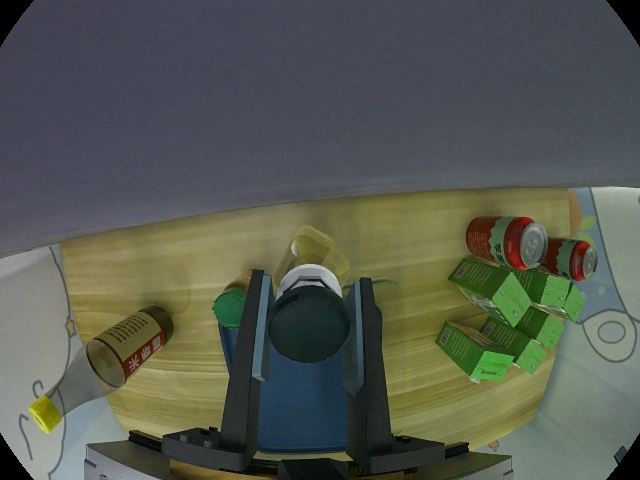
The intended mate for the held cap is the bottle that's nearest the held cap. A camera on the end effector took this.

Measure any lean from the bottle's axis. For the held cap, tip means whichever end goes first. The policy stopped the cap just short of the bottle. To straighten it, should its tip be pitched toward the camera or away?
Its tip should be pitched away from the camera.
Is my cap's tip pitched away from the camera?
No.
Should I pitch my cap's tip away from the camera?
Yes.
